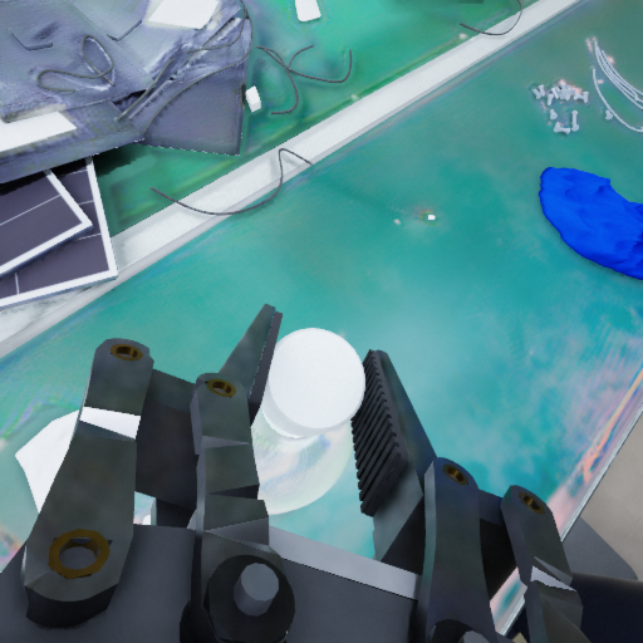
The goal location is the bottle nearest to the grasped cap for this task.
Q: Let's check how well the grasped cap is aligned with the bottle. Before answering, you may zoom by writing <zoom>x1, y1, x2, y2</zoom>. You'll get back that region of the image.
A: <zoom>200, 320, 400, 520</zoom>
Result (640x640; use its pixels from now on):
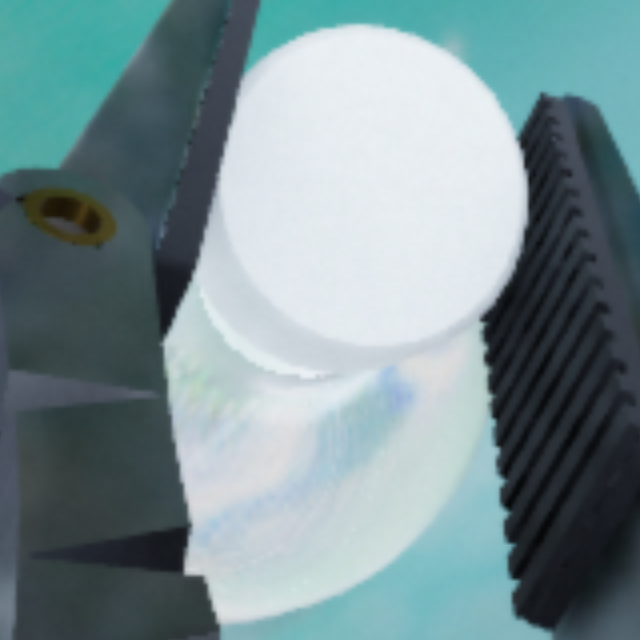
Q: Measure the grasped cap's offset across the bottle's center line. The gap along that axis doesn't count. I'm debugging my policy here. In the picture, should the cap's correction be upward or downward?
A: Upward
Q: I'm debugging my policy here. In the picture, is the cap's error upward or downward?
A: Downward
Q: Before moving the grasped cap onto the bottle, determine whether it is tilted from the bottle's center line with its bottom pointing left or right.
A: Left
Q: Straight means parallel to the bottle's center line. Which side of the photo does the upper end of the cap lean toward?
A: The right.
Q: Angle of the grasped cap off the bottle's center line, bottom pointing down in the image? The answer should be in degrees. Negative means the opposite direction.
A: -7.2
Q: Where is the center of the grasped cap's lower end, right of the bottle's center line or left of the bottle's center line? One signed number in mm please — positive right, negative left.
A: -0.4
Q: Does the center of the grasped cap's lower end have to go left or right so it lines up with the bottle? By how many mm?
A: Right, 0.4 mm
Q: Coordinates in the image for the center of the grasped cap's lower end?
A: (337, 210)
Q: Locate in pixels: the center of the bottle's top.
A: (306, 266)
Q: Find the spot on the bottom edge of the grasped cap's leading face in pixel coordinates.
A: (329, 373)
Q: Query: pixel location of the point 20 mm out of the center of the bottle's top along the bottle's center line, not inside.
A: (323, 226)
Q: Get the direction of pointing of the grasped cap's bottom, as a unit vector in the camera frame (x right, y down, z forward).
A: [-0.26, 0.29, 0.92]
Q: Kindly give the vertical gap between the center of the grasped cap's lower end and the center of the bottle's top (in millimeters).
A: 37.7 mm
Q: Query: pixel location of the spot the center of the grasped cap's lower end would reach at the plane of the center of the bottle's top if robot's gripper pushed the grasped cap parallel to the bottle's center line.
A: (303, 288)
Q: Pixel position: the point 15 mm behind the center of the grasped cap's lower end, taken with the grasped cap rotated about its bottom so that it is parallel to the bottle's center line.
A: (355, 169)
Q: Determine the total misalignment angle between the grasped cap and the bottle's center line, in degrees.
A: 9.6°
